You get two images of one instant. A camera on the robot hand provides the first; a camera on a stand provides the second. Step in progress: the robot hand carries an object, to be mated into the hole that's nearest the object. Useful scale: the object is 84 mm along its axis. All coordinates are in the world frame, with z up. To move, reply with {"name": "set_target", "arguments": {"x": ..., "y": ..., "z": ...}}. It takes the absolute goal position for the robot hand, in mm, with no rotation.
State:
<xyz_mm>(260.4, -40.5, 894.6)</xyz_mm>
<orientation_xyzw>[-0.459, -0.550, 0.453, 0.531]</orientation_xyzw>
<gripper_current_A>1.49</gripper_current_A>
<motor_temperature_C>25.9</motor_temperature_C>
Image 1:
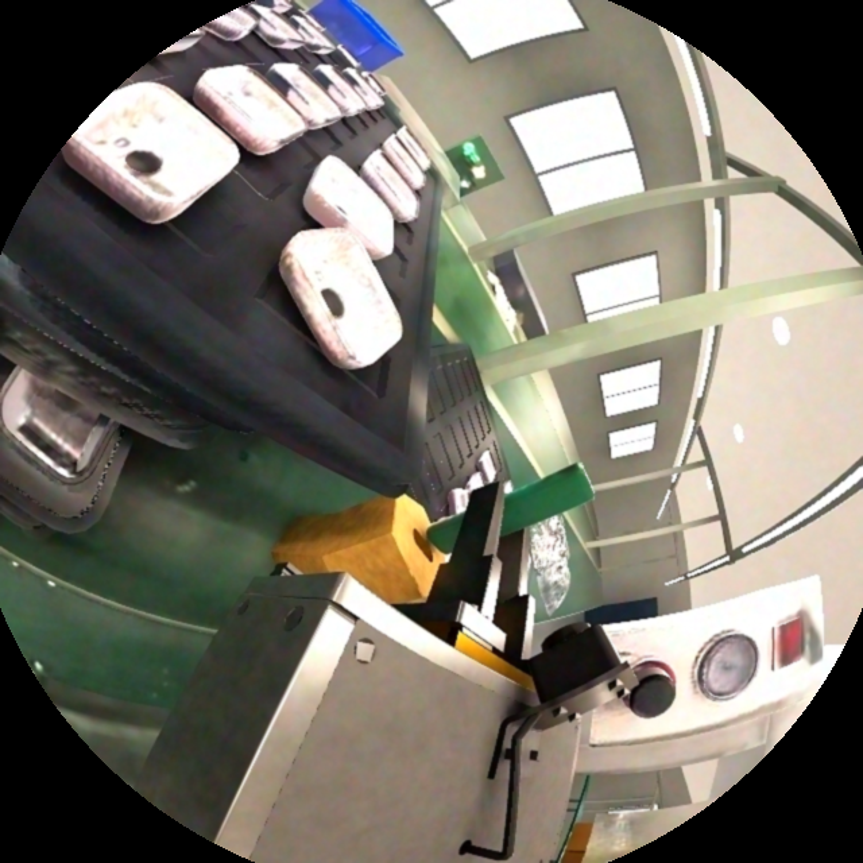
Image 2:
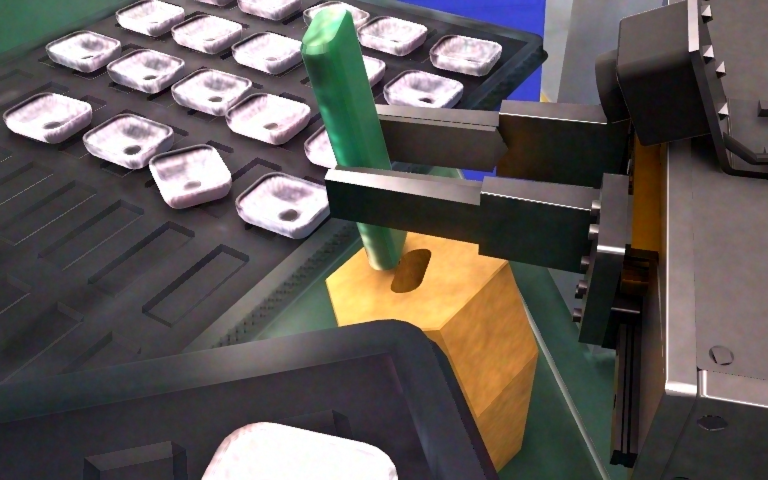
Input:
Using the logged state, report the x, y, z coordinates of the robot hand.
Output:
(260.4, -40.5, 894.6)
